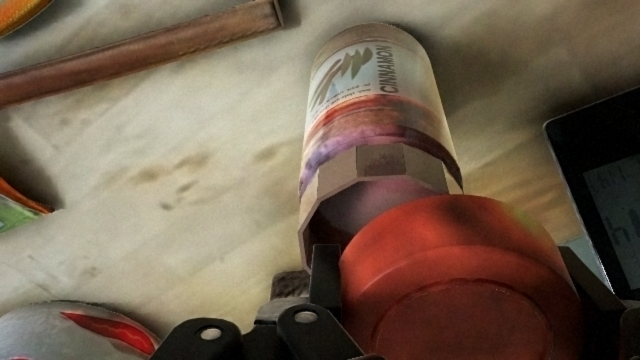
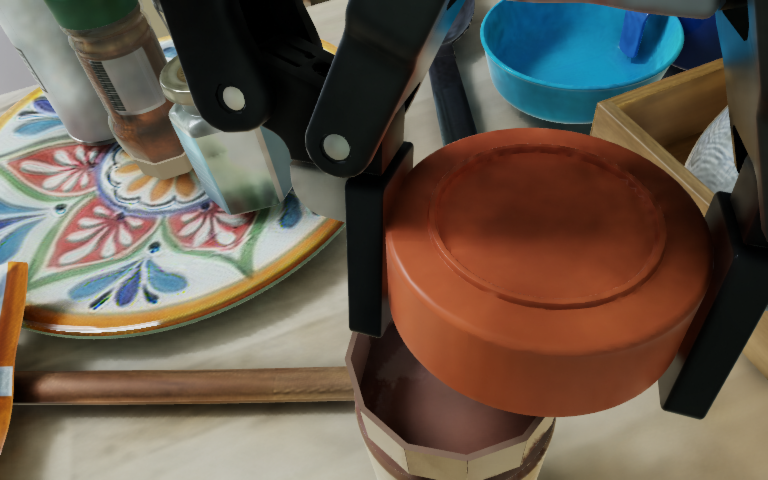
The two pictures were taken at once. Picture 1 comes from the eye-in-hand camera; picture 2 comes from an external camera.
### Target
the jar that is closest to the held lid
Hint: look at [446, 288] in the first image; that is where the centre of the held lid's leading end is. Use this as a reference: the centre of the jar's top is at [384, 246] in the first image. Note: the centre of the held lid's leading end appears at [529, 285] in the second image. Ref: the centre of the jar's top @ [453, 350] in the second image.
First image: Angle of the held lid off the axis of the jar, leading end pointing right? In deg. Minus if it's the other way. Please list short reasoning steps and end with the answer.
Leading end at [446, 288]
20 mm back along its center line: [459, 346]
If it were straight, that would be at [458, 350]
The difference has a component of 1.5 px right
At about 4.46 px/mm, that's 1.5 / 4.46 = 0.3 mm
Its rear end leans asin(0.3 / 20) = 1° that way, so its leading end points left
Answer: -1
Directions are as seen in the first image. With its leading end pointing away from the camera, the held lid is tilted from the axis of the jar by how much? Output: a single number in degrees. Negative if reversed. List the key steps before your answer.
If it were straight, the held lid would be seen about 45° from end-on
It's seen about 41° from end-on
Its rear end leans 45 - 41 = 4° towards the camera, so its leading end points away from the camera
Answer: +4
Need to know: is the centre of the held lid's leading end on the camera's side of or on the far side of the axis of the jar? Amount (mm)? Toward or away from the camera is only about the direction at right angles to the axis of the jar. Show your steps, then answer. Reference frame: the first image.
The first image: leading end at [446, 288], jar at [384, 246]
The second image: leading end at [529, 285], jar at [453, 350]
Let g be the gap along the axis, d the offset away from the first image's camera, and s the offset to the right in the first image
s ≈ 15.4 mm
In the first image it looks 11.9 mm out along the axis: 0.65 g + 0.76 d - 0.05 s = 11.9
In the second image it looks 13.1 mm out along the axis: 0.47 g - 0.88 d - 0.05 s = 13.1
Solving: g = 23.3 mm, d = -3.3 mm
Answer: 3.3 mm to the camera's side
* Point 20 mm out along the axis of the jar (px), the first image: [387, 294]
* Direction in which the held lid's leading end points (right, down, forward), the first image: [0.03, -0.50, 0.86]
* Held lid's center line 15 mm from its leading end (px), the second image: [538, 235]
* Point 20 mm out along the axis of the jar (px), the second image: [452, 304]
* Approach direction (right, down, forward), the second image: [0.10, 0.63, 0.77]
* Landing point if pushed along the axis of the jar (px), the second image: [519, 341]
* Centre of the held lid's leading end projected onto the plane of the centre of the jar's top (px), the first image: [435, 231]
